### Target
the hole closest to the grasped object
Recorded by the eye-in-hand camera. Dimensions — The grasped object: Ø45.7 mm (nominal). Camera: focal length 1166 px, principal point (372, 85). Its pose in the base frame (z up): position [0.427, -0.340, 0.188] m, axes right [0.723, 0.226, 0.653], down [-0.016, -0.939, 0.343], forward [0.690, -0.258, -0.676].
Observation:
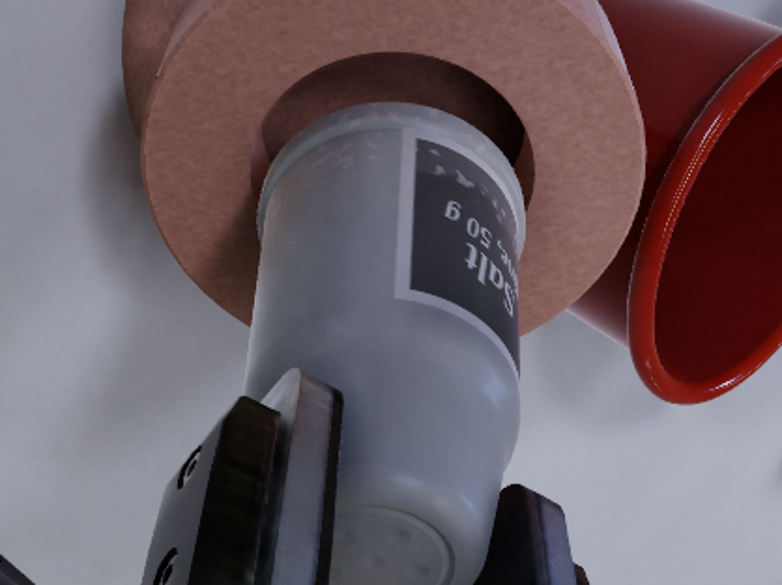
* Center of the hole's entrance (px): (391, 177)
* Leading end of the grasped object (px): (391, 211)
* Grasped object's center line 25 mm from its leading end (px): (386, 305)
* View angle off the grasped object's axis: 36°
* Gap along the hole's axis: 1.6 mm
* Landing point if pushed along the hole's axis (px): (391, 206)
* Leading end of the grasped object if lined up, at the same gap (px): (391, 182)
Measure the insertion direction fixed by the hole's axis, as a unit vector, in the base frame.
[0.63, 0.24, -0.74]
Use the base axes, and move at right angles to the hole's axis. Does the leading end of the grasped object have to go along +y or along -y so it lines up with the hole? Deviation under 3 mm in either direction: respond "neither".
+y
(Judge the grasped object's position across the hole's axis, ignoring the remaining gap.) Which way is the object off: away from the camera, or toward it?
away
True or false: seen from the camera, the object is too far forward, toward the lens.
False
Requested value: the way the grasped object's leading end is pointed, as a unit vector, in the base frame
[0.64, 0.25, -0.73]
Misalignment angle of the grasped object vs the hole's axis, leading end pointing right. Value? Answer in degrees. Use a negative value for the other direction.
1
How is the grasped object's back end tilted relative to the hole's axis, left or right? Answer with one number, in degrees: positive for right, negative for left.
-1
